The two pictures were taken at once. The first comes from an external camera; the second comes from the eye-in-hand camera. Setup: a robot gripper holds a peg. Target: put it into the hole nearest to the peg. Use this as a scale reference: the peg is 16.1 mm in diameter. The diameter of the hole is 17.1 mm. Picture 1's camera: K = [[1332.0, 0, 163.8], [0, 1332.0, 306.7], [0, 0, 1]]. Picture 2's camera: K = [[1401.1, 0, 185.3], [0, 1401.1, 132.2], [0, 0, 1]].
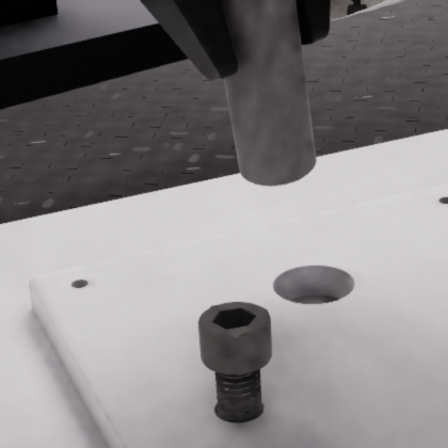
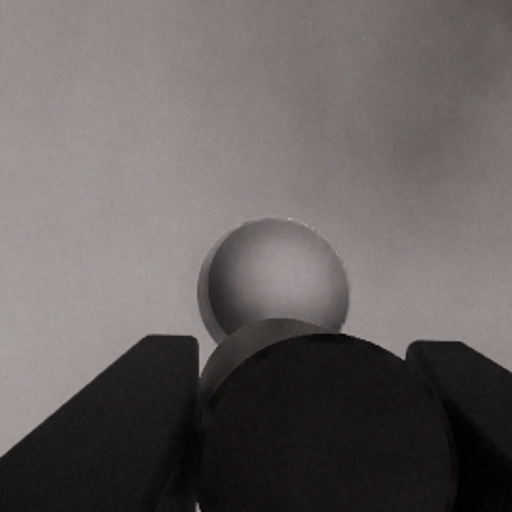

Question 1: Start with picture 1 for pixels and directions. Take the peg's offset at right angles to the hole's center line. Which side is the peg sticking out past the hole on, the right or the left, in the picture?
left

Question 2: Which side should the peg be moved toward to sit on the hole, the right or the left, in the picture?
right

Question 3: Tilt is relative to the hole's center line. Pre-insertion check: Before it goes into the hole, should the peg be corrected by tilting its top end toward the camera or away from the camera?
Its top end should be tilted 9° away from the camera.

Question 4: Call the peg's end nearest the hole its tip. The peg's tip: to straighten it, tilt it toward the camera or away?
Toward, by 9°.

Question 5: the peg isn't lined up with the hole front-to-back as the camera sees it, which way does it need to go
forward, toward the camera

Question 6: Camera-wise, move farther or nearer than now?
Nearer

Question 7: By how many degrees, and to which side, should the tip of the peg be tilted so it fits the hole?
5° to the left

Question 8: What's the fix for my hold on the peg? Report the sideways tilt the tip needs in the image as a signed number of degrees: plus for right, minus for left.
-5°
